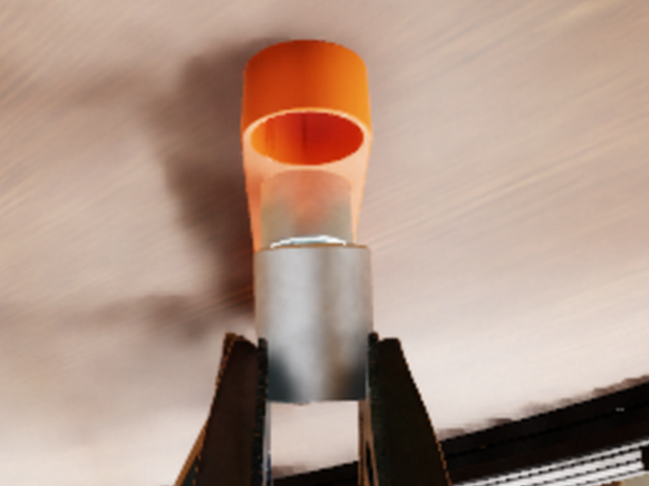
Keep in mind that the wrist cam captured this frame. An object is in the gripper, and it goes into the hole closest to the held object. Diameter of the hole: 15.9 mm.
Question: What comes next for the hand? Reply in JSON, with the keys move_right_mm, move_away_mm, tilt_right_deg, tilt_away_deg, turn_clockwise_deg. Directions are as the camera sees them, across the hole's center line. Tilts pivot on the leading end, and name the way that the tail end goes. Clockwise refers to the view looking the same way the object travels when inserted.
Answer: {"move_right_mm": -0.5, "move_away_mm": -0.3, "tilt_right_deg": -1, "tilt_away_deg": -17, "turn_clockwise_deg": 0}
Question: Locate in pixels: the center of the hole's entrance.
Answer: (306, 139)
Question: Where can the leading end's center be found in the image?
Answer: (312, 248)
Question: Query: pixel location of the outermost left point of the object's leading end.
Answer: (253, 250)
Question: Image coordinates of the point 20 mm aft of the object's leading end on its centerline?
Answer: (317, 396)
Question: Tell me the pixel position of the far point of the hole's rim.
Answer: (307, 165)
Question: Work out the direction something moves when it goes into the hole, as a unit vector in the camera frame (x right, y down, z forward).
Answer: [-0.03, -0.83, 0.56]
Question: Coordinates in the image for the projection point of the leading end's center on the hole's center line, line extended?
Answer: (308, 248)
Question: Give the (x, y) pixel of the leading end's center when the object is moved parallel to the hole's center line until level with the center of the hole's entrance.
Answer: (310, 140)
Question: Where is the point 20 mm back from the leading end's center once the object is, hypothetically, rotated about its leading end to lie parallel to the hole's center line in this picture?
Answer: (315, 391)
